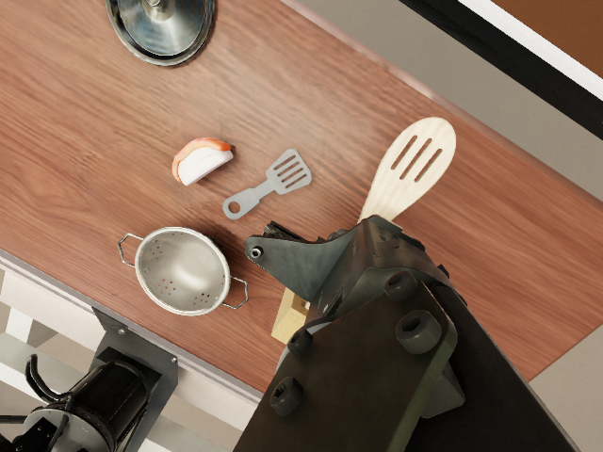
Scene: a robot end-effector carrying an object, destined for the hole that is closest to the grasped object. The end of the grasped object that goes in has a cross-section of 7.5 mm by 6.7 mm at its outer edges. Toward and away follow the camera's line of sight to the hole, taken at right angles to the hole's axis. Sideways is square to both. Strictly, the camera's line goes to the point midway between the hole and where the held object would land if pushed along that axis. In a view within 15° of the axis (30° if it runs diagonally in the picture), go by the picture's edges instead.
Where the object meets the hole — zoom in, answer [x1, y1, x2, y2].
[260, 260, 360, 360]
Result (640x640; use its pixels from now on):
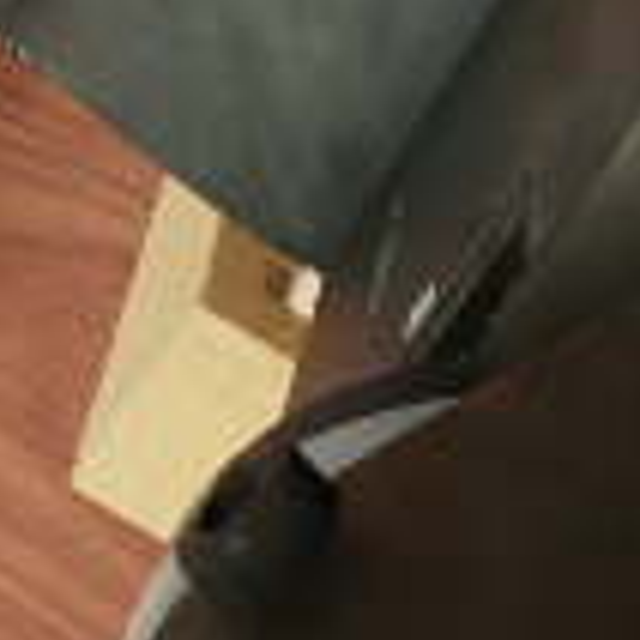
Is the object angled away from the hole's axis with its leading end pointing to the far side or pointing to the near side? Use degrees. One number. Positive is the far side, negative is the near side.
8.8
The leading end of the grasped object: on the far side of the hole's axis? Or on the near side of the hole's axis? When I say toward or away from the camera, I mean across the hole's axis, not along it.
near side
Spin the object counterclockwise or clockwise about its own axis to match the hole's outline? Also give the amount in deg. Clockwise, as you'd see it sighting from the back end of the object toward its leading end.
Can't tell exactly from this view: somewhere between 5.0° clockwise and 38.0° counterclockwise. I'd look again from closer, or from another side.
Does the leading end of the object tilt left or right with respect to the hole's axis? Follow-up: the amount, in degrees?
right, 0.4°
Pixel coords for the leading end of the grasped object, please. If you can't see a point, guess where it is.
[314, 308]
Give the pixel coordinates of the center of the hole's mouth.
[294, 292]
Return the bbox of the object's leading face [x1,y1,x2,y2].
[280, 273, 347, 343]
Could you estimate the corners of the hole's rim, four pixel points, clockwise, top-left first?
[267, 256], [326, 291], [321, 329], [261, 293]
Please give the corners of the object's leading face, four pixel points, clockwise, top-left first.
[293, 273], [347, 306], [335, 343], [280, 309]
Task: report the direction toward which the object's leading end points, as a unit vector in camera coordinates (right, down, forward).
[-0.46, 0.78, 0.43]
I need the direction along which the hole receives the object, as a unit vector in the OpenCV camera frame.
[-0.52, 0.80, 0.29]
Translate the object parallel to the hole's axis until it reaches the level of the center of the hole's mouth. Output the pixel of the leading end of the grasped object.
[305, 319]
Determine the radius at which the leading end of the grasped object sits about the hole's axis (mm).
4.3 mm
